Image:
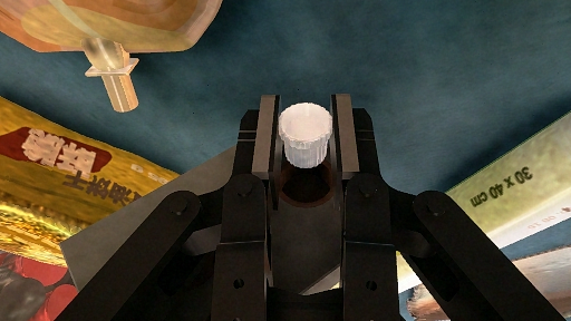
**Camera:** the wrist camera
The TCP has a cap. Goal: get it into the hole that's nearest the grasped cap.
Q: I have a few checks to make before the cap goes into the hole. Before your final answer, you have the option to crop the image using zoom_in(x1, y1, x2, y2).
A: zoom_in(250, 80, 380, 210)
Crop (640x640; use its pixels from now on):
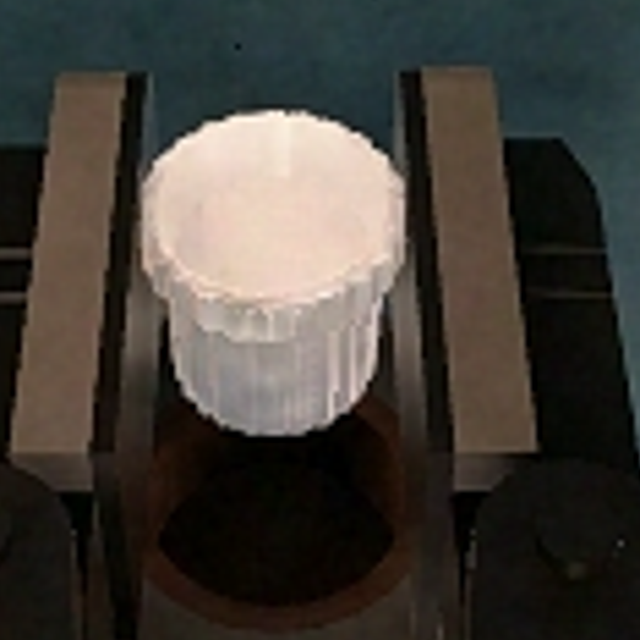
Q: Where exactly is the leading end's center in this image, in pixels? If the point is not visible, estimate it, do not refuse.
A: (274, 359)
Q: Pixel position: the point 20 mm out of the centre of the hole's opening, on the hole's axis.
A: (272, 336)
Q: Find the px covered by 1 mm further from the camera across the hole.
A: 10.3
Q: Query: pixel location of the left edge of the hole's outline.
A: (145, 495)
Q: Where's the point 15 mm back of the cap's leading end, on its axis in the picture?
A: (271, 227)
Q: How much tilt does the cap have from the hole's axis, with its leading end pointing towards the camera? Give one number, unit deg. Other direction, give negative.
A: 0
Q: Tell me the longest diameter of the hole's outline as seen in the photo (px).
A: 261 px
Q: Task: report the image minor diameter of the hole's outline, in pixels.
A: 216 px
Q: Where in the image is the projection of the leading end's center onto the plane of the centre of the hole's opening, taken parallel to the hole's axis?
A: (275, 444)
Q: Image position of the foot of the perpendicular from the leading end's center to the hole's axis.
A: (273, 409)
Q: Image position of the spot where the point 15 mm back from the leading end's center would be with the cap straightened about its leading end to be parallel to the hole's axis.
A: (272, 227)
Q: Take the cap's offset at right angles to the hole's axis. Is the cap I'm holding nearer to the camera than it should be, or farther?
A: It's farther than it should be.
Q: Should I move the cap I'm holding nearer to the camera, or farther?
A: I should move it nearer.
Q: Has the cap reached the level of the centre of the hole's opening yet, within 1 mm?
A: No
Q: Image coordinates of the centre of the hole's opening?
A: (275, 493)
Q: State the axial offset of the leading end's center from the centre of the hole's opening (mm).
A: 11 mm
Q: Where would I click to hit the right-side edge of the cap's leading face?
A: (376, 357)
